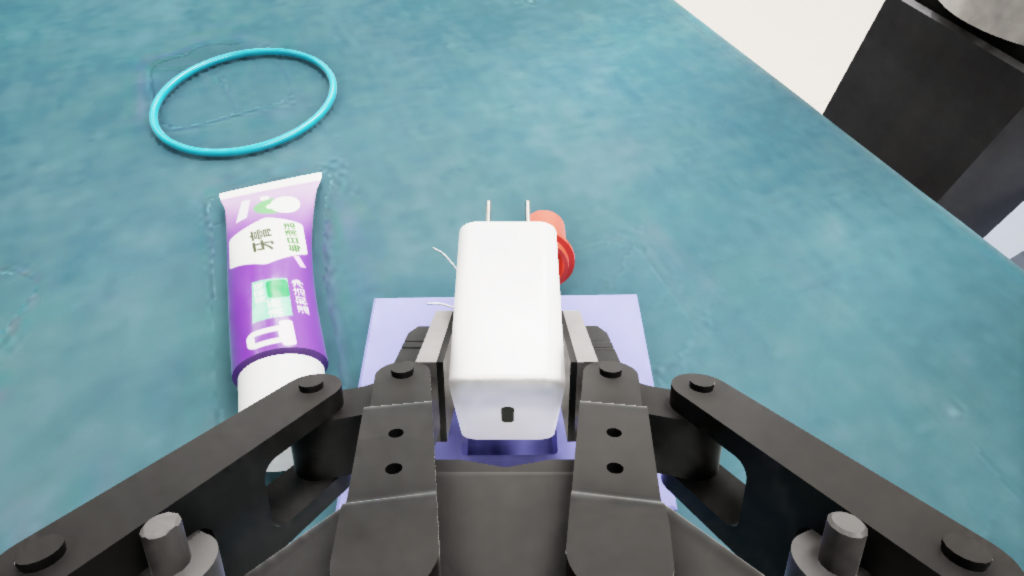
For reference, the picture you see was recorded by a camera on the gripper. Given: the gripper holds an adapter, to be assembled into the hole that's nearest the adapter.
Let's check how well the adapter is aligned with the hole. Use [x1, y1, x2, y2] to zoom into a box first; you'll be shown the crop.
[350, 220, 640, 510]
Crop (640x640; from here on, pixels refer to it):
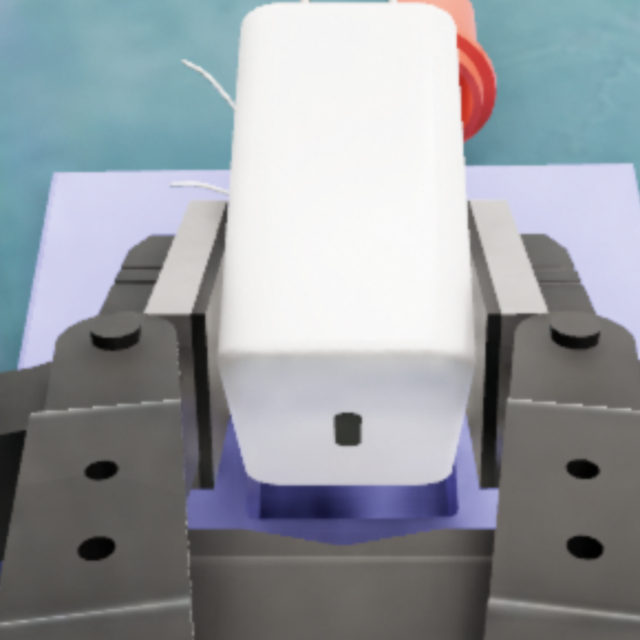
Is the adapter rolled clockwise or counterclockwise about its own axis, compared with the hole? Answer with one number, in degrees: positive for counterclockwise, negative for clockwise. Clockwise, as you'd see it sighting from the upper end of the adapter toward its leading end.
-1
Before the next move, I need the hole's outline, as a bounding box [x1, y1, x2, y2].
[245, 216, 458, 520]
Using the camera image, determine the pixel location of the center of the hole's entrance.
[350, 355]
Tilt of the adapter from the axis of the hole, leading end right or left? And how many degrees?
1° left
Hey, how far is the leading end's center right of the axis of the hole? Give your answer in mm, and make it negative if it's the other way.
0
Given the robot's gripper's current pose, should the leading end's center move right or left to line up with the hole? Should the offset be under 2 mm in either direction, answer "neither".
neither
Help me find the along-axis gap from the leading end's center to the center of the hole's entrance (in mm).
4
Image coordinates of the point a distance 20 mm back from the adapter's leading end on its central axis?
[348, 269]
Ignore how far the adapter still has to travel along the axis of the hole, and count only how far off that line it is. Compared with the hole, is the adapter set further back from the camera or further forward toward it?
Further back
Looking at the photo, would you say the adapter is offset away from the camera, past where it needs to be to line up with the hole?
Yes
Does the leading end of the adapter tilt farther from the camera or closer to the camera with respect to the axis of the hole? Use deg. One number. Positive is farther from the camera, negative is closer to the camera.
3
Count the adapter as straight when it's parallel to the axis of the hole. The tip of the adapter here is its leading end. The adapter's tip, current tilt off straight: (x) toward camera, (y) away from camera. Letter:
y
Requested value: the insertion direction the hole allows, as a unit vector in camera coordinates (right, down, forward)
[0.01, 0.59, 0.81]
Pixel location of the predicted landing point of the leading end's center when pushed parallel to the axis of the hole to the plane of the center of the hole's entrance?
[350, 340]
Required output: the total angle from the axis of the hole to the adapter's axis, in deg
3
